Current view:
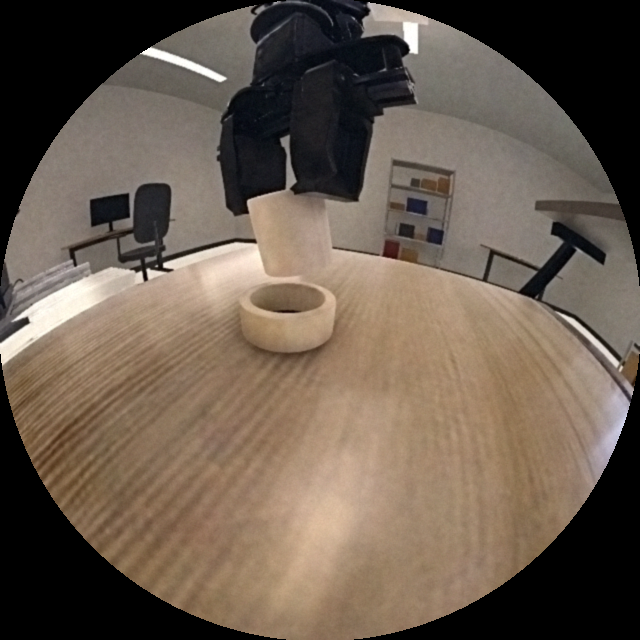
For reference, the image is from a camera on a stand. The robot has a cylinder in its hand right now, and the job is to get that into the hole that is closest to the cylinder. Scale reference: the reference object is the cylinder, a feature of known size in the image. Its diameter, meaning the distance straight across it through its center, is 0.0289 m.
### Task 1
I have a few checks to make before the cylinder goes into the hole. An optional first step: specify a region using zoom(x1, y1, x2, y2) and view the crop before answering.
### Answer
zoom(210, 150, 390, 330)
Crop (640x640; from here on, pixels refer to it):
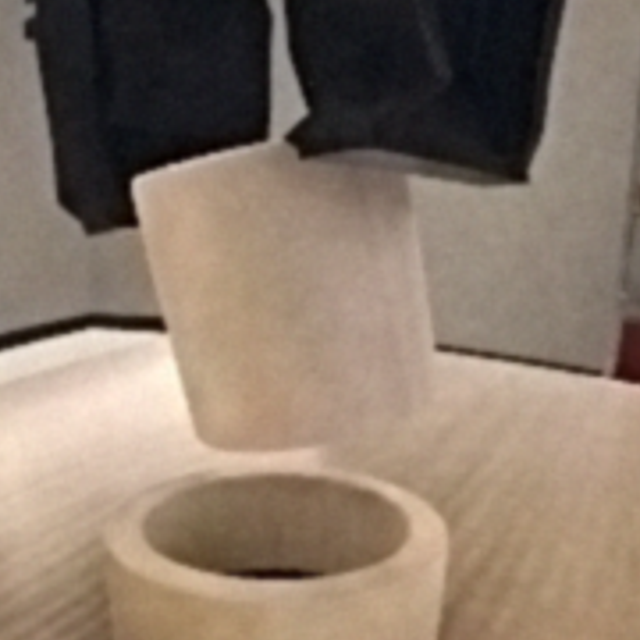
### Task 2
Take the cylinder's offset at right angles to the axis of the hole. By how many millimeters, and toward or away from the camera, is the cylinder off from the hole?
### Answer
2.9 mm away from the camera.
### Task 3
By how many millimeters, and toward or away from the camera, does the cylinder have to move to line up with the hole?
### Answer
2.9 mm toward the camera.
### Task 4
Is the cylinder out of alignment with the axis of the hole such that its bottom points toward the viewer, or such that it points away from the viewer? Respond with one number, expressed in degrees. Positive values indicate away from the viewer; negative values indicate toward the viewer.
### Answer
4.2
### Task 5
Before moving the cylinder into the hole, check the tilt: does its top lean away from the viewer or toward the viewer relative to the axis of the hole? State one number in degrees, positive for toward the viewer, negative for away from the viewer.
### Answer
4.2
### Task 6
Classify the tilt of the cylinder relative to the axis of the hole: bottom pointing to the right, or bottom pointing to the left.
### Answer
Right
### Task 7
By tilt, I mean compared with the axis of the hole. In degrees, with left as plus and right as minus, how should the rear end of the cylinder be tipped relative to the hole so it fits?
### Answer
-14.0°
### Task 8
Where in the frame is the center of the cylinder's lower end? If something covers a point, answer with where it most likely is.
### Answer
[316, 402]
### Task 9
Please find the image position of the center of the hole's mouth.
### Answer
[276, 517]
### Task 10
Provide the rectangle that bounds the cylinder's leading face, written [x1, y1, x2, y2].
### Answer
[196, 362, 439, 454]
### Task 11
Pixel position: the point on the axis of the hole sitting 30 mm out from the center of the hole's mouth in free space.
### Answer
[284, 260]
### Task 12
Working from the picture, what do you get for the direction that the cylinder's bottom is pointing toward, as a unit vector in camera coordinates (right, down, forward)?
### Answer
[0.16, 0.82, 0.55]
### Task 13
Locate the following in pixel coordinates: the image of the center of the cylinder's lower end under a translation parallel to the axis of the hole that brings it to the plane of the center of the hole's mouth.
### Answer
[311, 508]
